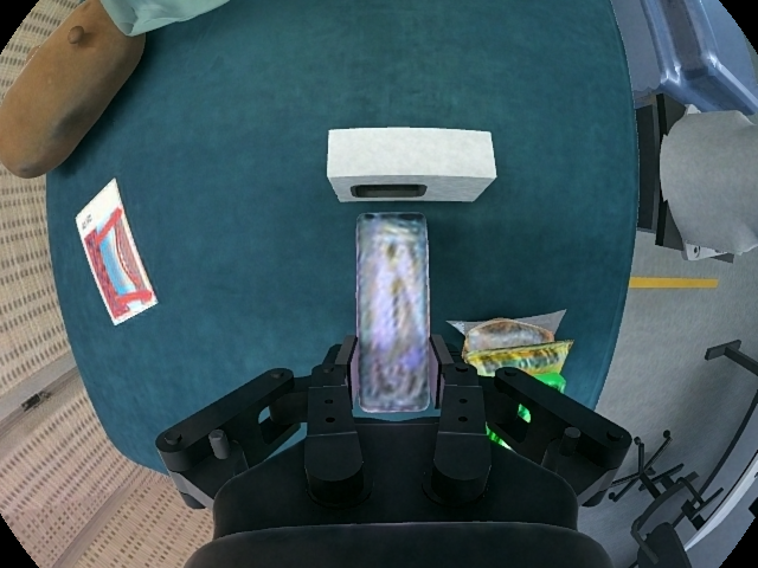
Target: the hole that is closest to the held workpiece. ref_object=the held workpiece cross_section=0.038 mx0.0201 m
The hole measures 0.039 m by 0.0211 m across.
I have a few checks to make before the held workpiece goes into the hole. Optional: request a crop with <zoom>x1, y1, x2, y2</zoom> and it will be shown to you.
<zoom>140, 70, 540, 470</zoom>
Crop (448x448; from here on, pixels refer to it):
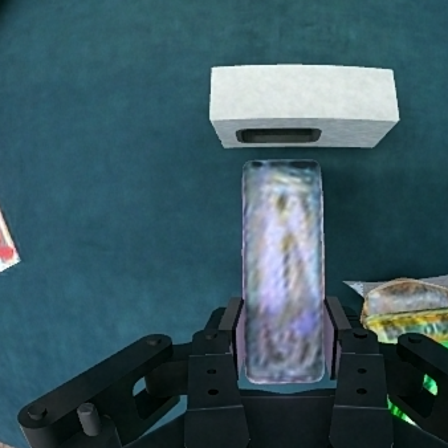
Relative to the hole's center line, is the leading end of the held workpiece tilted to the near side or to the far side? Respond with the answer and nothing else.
far side
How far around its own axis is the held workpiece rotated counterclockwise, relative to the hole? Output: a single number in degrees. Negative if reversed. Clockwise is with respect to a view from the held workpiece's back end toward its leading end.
2
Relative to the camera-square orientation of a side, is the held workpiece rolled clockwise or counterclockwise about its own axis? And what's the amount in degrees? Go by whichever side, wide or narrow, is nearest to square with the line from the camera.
0 degrees
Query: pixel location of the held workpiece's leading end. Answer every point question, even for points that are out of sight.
(280, 164)
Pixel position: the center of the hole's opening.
(278, 135)
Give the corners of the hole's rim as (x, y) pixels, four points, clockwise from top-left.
(239, 129), (317, 128), (313, 141), (243, 142)
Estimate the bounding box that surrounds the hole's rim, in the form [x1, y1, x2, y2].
[239, 128, 317, 142]
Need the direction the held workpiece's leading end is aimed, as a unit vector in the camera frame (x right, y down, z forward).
[-0.01, -0.98, 0.22]
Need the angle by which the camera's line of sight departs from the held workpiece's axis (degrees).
65
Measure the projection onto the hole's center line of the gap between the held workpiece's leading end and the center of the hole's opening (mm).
17.1
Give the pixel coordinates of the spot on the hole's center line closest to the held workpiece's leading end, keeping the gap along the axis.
(279, 166)
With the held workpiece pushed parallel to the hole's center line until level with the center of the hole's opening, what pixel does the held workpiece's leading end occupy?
(280, 133)
